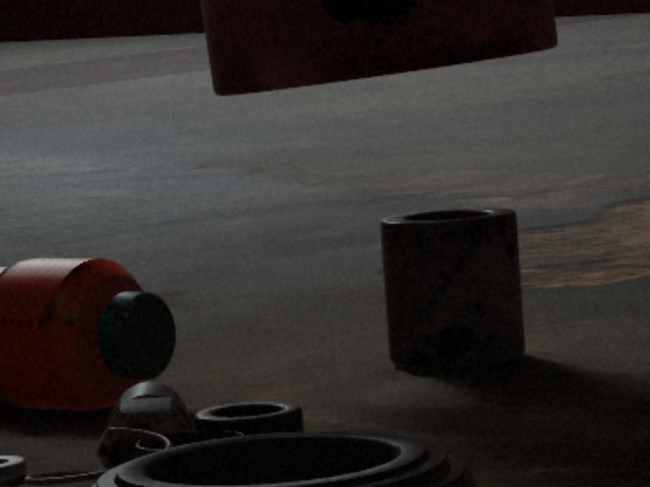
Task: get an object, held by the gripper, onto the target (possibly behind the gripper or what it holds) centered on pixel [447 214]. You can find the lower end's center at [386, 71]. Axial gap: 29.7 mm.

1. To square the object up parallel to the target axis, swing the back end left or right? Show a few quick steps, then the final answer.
Lower end at [386, 71]
10 mm back along its center line: [379, 22]
If it were straight, that would be at [383, 22]
The difference has a component of 3.6 px left
At about 4.97 px/mm, that's 3.6 / 4.97 = 0.7 mm
Its back end leans asin(0.7 / 10) = 4° that way, so its lower end points right
So: right
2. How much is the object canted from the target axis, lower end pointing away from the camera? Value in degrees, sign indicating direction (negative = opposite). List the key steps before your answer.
If it were straight, the object would be seen about 87° from end-on
It's seen about 89° from end-on
Its back end leans 89 - 87 = 2° away from the camera, so its lower end points toward the camera
So: -2
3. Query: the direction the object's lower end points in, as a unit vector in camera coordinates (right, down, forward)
[0.14, 0.98, 0.10]
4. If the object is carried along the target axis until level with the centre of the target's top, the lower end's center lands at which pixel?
[396, 218]
